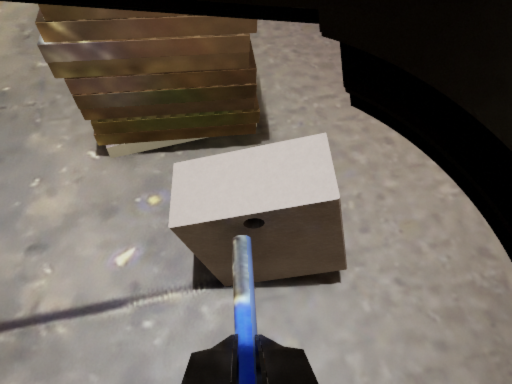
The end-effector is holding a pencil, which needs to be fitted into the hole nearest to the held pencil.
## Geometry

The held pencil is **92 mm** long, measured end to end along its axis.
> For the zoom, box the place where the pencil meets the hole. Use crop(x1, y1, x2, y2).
crop(190, 210, 290, 310)
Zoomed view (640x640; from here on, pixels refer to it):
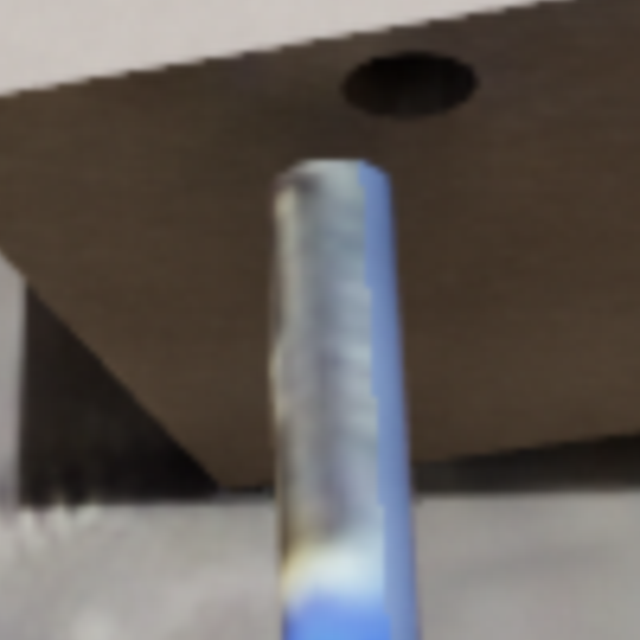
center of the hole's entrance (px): (409, 86)
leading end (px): (329, 191)
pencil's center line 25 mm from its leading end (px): (346, 551)
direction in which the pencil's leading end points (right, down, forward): [-0.07, -0.80, 0.60]
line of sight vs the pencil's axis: 60.4 degrees
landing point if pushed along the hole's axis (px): (326, 122)
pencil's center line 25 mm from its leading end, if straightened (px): (342, 560)

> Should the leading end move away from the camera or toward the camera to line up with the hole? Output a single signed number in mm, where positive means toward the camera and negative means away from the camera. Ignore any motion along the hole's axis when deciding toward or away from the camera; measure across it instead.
5

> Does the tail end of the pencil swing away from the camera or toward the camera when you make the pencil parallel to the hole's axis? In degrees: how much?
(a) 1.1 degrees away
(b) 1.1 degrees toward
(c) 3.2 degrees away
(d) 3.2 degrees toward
c
